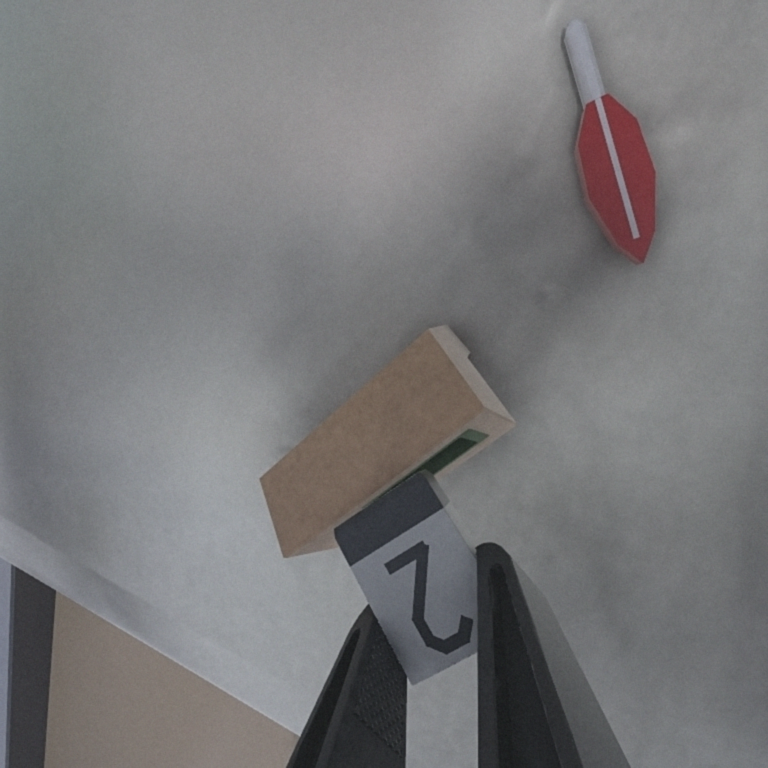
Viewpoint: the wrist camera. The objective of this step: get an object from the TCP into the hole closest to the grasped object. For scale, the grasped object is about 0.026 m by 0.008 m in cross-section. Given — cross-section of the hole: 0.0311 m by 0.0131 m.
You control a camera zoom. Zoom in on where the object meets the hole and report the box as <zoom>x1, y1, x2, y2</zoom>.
<zoom>170, 380, 540, 750</zoom>
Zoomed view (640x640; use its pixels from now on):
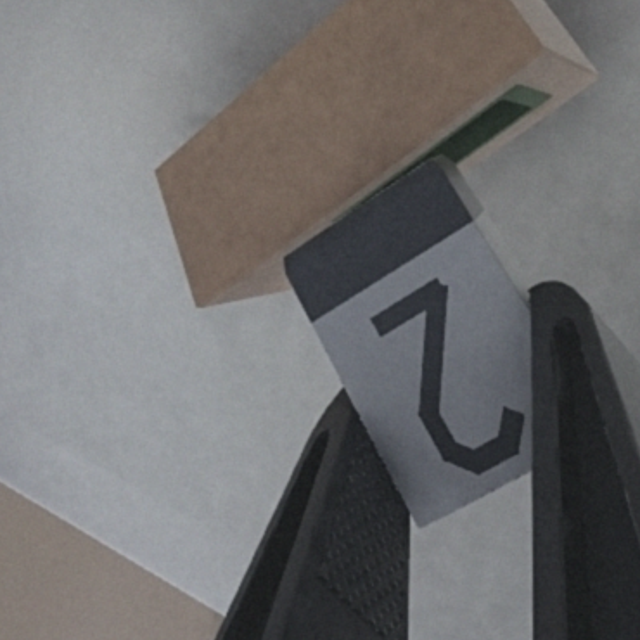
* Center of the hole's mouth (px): [442, 158]
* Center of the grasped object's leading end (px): [363, 205]
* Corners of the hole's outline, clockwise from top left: [350, 210], [501, 98], [533, 107], [392, 208]
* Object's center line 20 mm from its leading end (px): [444, 346]
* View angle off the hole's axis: 75°
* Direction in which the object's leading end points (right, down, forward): [-0.52, -0.80, 0.29]
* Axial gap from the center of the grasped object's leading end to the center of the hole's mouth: 4.6 mm
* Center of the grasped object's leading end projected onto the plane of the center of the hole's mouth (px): [348, 175]
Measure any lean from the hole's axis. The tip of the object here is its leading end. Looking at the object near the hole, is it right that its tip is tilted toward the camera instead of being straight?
Yes
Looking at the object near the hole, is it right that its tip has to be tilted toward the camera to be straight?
No
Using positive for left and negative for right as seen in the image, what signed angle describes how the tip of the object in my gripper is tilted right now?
4°
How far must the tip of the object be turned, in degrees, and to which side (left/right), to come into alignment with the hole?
4 degrees, right
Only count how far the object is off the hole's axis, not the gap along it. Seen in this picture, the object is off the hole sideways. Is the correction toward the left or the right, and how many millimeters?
Toward the right, 13.4 mm
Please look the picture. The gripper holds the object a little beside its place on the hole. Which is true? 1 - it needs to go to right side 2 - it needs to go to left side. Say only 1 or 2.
1
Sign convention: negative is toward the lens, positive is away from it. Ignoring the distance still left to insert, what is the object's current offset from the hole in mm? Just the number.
-15.2
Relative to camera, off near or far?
Near
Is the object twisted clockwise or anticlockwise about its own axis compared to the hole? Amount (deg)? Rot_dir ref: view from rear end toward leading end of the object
8° clockwise
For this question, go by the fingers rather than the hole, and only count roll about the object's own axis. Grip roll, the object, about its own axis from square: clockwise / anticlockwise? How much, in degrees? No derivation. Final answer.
7° clockwise
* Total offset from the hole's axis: 20.3 mm
